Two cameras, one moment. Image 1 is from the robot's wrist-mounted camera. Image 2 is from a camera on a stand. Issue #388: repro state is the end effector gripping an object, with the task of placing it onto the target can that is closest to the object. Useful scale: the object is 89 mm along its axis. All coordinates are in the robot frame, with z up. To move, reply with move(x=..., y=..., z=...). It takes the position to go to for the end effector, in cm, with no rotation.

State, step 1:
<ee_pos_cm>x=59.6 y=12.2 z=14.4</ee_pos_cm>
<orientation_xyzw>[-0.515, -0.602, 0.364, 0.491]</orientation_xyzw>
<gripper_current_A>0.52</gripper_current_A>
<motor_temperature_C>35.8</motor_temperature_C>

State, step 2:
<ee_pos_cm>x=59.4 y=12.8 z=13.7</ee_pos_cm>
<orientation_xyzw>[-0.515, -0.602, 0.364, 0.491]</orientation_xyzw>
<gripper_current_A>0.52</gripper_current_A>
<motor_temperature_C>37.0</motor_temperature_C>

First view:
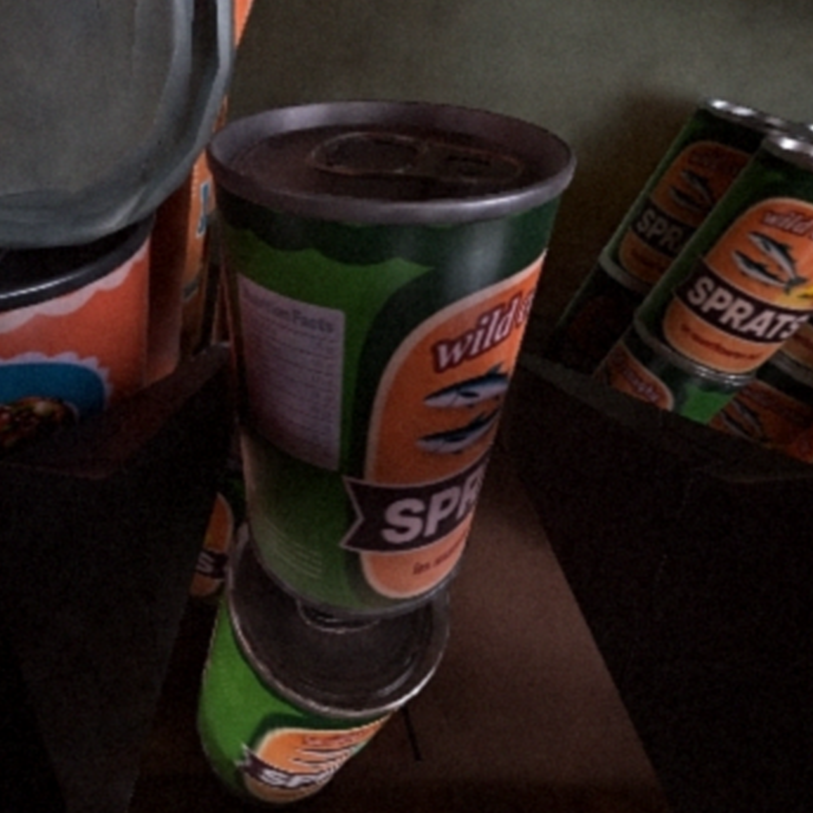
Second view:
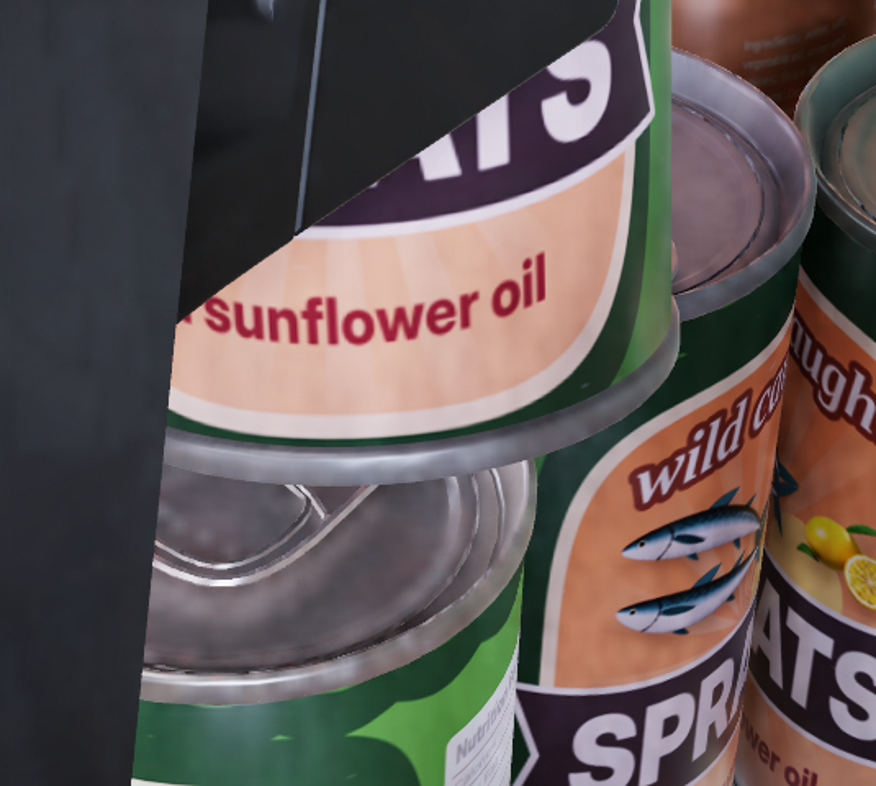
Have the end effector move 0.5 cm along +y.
move(x=59.4, y=13.3, z=13.7)
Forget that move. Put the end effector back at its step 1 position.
move(x=59.6, y=12.2, z=14.4)
